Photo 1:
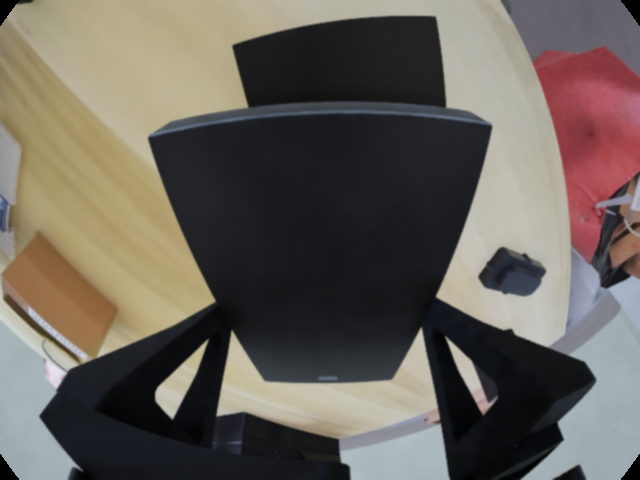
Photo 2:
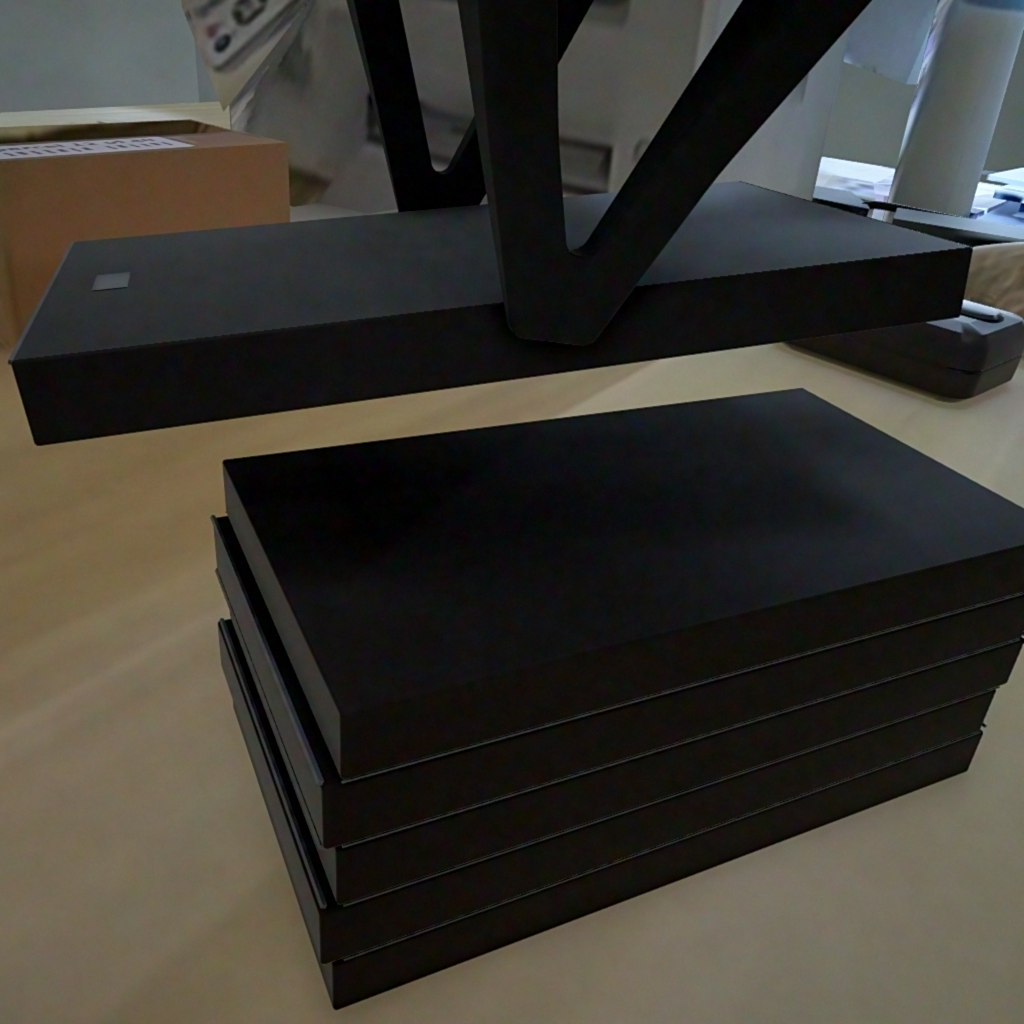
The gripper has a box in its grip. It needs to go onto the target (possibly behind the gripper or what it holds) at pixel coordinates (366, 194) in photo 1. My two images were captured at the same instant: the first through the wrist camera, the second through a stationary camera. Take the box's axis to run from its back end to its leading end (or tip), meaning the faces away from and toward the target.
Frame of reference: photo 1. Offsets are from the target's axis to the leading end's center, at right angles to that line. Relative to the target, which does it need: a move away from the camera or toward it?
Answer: toward
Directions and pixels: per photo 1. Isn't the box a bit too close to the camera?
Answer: No
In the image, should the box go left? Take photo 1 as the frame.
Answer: No
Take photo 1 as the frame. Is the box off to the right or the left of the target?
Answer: It's off to the left.
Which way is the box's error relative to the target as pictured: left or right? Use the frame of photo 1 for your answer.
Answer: Left
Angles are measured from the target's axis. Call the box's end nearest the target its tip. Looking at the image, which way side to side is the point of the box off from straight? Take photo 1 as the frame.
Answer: Right
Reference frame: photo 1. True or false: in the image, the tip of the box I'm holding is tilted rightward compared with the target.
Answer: True
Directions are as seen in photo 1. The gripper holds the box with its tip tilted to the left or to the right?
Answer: The tip is tilted to the right.
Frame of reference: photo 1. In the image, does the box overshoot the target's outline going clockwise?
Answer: Yes.
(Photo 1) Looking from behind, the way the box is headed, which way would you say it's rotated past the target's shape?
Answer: Clockwise.
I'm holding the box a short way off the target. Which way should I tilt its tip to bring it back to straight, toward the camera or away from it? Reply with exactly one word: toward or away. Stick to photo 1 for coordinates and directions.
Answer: away
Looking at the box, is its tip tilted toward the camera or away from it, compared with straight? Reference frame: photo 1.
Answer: toward
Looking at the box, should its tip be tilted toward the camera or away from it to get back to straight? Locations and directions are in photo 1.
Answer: away
